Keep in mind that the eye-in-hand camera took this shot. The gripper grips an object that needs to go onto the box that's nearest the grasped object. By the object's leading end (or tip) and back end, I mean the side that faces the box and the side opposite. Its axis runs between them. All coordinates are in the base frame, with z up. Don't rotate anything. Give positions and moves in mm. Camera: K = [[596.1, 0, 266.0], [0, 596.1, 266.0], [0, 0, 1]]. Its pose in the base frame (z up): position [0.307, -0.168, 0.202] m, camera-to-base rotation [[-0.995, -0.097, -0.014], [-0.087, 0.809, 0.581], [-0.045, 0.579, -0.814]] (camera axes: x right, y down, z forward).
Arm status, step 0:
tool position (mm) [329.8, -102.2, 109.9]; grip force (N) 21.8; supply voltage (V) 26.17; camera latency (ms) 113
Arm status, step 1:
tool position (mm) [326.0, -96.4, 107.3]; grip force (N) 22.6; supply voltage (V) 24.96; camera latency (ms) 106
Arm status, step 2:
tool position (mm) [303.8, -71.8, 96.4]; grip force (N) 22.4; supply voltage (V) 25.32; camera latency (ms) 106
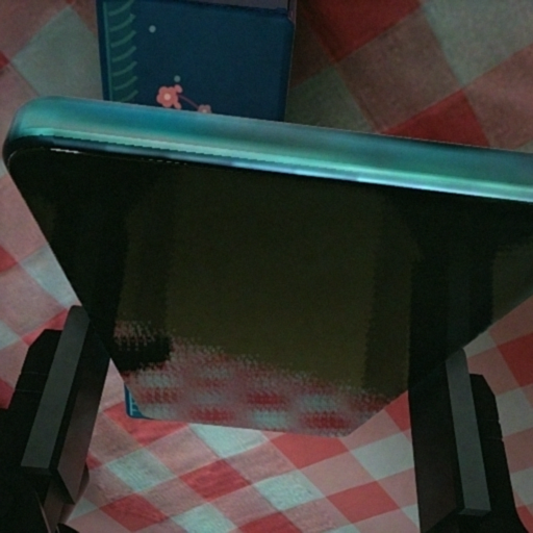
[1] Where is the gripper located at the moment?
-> [303.8, -71.8, 96.4]

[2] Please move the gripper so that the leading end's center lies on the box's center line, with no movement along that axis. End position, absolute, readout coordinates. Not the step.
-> [329.2, -53.7, 96.4]
